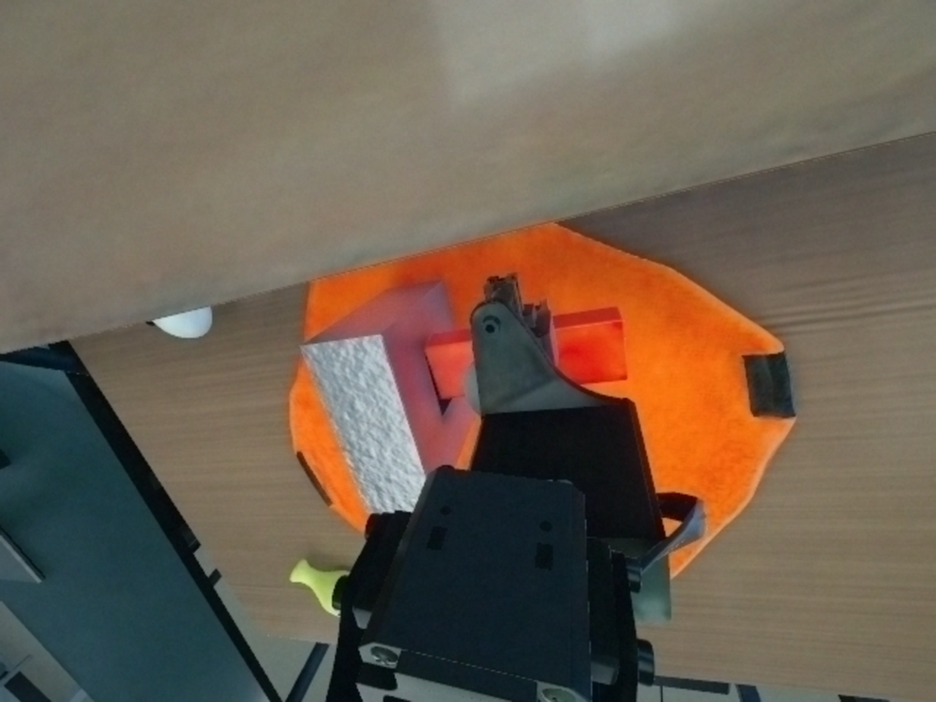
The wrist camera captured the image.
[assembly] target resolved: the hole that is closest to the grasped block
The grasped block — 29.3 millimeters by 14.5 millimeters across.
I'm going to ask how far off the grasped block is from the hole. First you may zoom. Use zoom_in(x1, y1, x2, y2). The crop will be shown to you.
zoom_in(360, 220, 680, 540)
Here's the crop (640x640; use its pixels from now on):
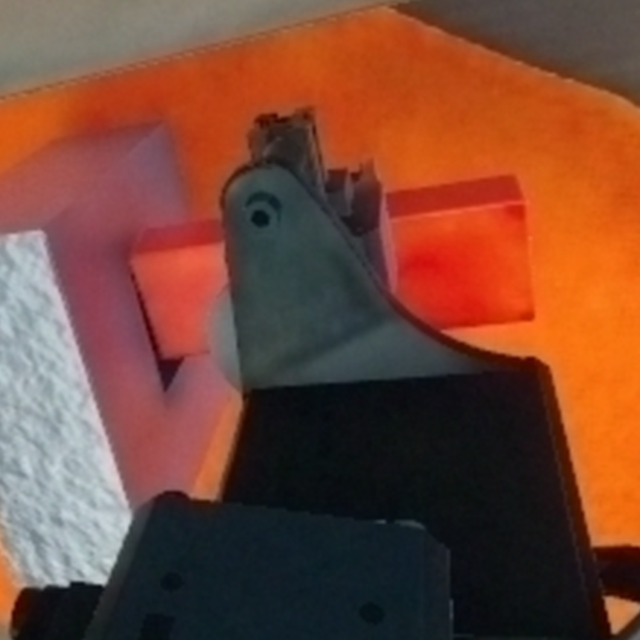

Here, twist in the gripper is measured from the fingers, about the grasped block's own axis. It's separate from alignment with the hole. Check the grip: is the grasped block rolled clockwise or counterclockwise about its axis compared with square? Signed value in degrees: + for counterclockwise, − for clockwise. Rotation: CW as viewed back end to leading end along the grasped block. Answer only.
0

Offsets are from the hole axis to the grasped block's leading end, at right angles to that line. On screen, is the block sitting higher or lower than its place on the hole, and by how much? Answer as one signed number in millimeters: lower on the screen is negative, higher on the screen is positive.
+6 mm

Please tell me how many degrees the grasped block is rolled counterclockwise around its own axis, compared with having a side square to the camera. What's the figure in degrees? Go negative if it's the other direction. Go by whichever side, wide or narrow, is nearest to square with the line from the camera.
+28

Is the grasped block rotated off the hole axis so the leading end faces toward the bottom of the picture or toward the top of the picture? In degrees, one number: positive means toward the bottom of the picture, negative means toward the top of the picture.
+1

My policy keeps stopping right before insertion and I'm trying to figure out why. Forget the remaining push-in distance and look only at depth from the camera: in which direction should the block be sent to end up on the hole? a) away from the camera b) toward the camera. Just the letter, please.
a

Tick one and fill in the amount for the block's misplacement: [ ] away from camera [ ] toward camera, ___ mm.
Toward camera, 6 mm

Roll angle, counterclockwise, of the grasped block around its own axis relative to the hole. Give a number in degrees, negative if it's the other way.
+5

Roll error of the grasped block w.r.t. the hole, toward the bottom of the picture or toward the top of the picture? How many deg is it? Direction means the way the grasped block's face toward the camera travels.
5 degrees down

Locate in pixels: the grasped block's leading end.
[151, 294]

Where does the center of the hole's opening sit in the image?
[159, 317]

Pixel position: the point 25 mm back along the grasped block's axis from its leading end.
[250, 281]

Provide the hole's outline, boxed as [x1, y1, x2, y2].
[130, 241, 185, 395]

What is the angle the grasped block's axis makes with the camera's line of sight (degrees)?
69

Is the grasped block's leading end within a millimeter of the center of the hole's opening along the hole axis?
Yes

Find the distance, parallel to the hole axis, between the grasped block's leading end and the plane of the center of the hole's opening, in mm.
1 mm

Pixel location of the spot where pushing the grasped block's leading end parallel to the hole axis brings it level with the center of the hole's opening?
[148, 294]

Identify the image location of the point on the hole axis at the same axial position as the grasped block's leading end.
[162, 317]
